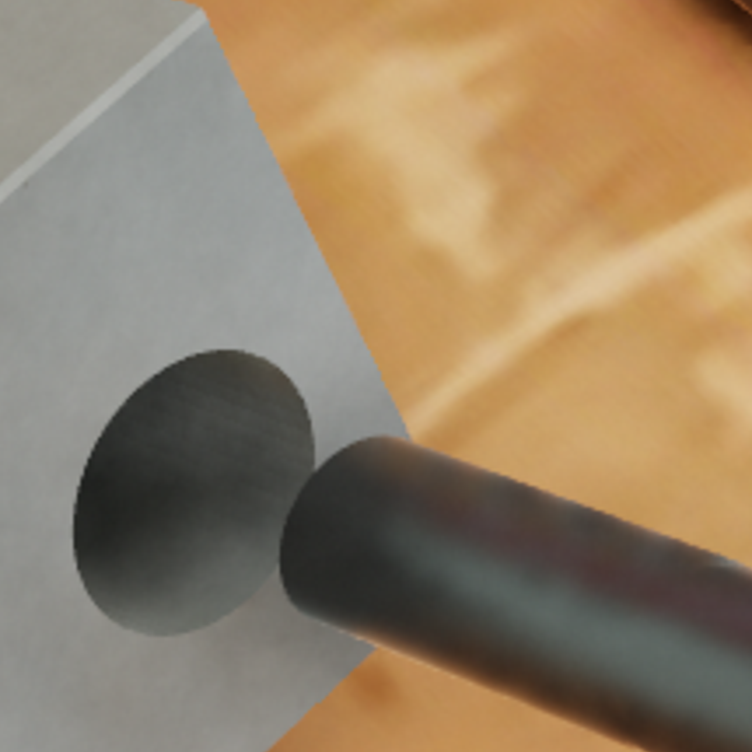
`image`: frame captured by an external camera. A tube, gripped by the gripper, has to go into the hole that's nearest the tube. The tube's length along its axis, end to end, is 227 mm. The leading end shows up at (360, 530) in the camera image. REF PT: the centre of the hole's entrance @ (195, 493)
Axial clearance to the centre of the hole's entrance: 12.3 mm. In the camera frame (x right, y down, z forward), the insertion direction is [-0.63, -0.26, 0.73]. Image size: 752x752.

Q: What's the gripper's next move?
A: It's lined up and straight, so push it straight in.
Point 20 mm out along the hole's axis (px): (426, 584)
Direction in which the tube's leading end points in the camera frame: [-0.62, -0.26, 0.74]
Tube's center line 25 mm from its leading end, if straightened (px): (664, 648)
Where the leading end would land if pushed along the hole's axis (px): (219, 475)
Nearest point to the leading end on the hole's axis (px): (335, 548)
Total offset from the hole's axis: 0.19 cm
